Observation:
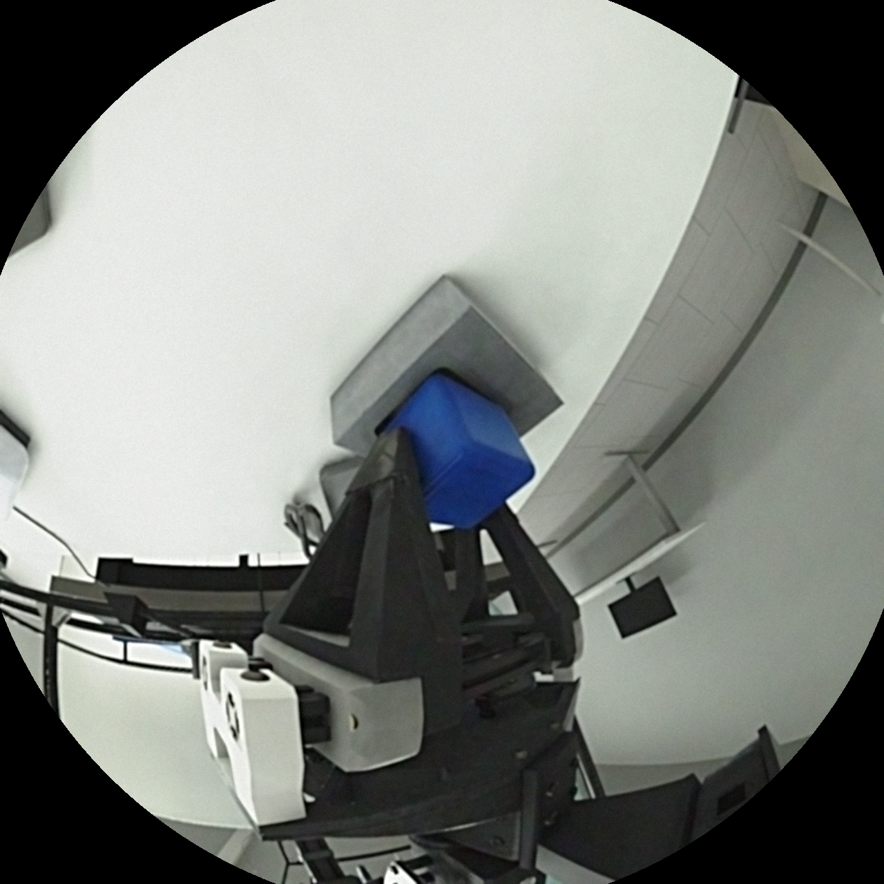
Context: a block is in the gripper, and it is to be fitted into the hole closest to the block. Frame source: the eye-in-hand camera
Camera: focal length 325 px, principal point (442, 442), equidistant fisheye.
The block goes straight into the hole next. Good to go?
No. Twist the block 6.5° clockwise, as seen from its rear end. Then guide it straight in.
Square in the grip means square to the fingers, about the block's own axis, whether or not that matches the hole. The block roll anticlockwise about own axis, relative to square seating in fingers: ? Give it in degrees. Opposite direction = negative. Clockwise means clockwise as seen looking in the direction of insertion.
6.0
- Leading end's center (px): (439, 421)
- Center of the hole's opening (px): (439, 420)
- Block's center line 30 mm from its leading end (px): (461, 478)
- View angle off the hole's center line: 48.3°
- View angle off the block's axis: 47.3°
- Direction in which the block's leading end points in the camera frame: [-0.27, -0.73, 0.63]
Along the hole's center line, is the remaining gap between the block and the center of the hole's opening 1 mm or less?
Yes
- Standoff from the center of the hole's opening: 0.7 mm
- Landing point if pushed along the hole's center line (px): (438, 419)
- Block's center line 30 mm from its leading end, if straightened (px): (462, 479)
